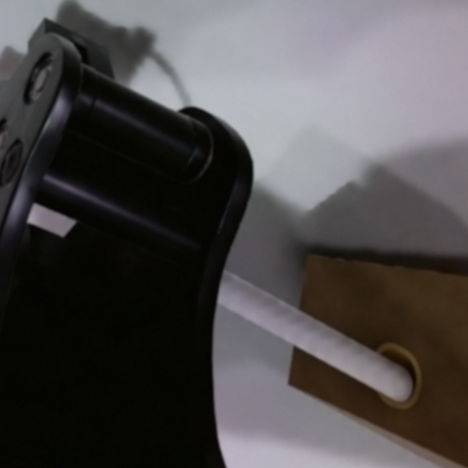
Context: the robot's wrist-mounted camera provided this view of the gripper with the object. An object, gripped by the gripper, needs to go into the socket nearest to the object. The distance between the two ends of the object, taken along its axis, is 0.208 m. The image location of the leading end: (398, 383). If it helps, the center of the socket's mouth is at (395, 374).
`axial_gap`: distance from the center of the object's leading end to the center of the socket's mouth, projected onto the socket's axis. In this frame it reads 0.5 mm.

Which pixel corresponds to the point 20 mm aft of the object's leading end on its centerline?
(329, 346)
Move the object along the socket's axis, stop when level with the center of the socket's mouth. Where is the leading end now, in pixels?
(400, 384)
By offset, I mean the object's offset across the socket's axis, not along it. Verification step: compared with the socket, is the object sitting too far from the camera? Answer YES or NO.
NO
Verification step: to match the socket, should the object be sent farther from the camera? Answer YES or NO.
YES
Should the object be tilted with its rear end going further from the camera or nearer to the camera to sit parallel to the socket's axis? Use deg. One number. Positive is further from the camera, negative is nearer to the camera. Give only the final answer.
0
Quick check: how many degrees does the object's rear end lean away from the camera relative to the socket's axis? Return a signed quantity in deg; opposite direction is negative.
0
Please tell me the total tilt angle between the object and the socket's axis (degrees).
0
